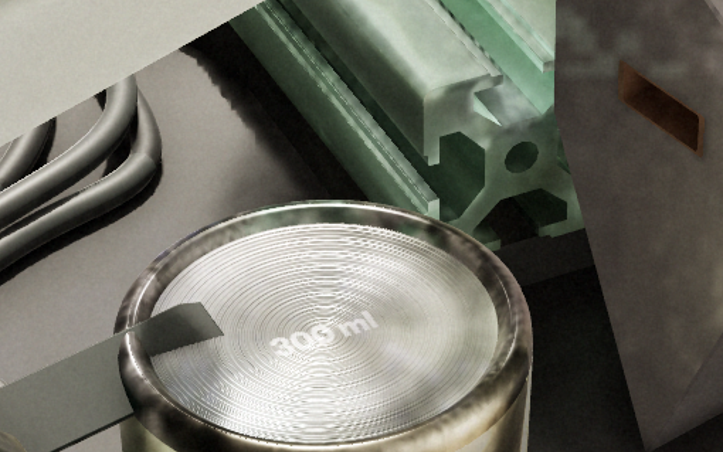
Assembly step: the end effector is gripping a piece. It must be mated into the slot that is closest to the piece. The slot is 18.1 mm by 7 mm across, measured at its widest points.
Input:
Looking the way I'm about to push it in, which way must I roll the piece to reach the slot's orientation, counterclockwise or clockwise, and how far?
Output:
Counterclockwise, 23°.
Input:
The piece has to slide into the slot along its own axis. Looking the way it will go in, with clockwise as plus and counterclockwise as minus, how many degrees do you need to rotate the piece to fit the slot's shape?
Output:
-23°
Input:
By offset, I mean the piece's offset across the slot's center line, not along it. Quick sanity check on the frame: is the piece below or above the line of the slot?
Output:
Below
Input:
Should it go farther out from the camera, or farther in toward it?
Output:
Farther in toward the camera, 5 mm.
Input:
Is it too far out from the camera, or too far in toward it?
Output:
Too far out from the camera, 5 mm.
